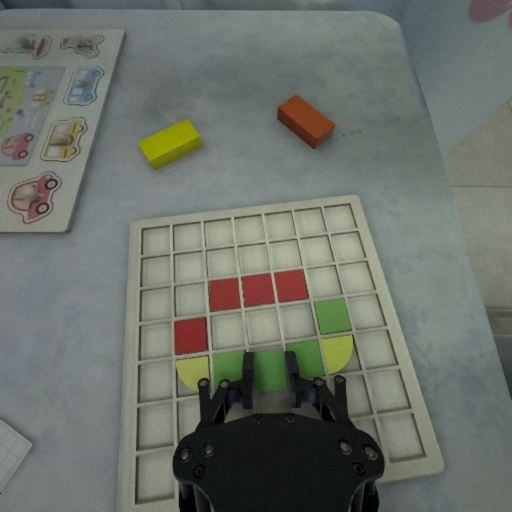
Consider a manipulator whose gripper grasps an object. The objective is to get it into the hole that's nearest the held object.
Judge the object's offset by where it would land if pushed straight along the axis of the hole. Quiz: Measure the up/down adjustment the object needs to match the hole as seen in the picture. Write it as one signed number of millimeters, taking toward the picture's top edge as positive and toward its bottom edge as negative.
+3.0 mm
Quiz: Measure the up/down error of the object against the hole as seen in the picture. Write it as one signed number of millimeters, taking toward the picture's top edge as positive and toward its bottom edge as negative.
-3.0 mm
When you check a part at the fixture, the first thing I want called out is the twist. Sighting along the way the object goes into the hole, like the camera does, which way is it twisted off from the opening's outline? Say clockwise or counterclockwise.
clockwise
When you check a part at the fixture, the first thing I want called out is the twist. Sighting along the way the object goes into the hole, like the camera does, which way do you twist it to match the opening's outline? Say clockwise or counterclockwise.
counterclockwise
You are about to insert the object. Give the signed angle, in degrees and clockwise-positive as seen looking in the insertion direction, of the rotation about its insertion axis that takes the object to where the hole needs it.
-7°
